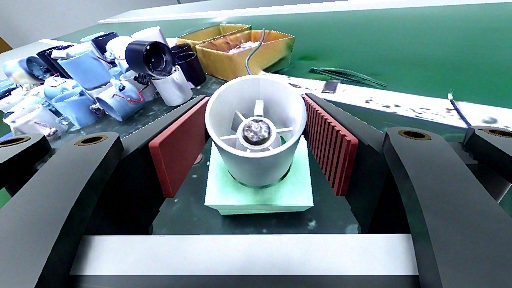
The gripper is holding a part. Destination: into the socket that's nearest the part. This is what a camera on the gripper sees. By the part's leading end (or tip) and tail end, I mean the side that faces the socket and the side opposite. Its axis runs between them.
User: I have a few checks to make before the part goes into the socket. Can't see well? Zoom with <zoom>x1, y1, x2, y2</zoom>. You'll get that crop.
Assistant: <zoom>200, 90, 330, 220</zoom>
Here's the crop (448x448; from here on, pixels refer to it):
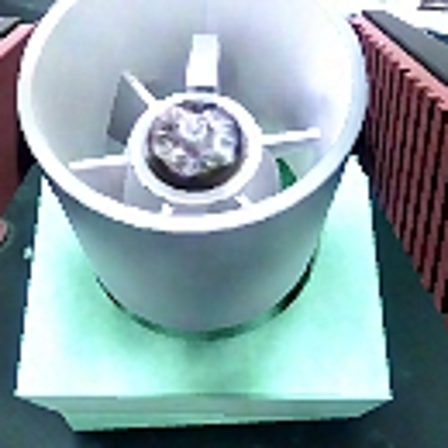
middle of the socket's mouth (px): [202, 222]
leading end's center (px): [199, 215]
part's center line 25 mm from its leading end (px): [196, 163]
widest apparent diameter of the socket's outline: 236 px
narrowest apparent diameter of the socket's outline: 220 px
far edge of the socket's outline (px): [189, 120]
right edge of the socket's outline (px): [320, 207]
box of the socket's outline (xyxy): [85, 120, 321, 341]
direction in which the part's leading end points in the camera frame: [0.03, 0.47, 0.88]
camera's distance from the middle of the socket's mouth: 15.5 cm
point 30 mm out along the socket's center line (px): [196, 167]
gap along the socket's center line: 3.5 mm
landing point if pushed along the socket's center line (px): [199, 220]
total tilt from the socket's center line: 3 degrees
